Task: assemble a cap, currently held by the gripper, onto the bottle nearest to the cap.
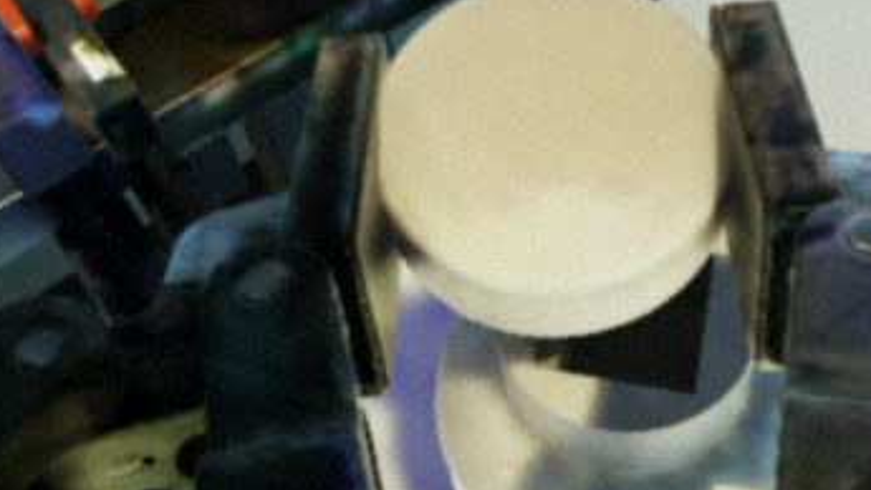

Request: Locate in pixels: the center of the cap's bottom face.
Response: (554, 175)
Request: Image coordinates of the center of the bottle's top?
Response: (625, 308)
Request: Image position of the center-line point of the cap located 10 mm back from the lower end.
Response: (551, 132)
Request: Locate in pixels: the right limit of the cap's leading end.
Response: (730, 171)
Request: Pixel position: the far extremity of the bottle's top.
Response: (621, 198)
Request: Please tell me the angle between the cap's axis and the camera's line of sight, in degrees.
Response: 28 degrees
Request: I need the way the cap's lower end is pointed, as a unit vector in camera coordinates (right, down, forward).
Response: [0.09, 0.45, 0.89]
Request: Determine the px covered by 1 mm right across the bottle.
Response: 7.6
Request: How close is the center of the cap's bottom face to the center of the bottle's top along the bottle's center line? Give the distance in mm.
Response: 27.5 mm
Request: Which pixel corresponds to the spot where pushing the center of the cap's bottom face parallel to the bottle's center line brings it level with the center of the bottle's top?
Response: (561, 292)
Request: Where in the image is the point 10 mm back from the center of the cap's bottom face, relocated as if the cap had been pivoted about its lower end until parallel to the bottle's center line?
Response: (550, 123)
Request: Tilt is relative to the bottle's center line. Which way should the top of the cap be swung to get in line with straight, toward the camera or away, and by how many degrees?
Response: Away from the camera, 7°
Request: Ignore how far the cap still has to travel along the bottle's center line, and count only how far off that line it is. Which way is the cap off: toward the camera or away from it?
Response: Away from the camera, 2.6 mm.
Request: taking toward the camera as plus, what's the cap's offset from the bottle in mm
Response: -2.6 mm
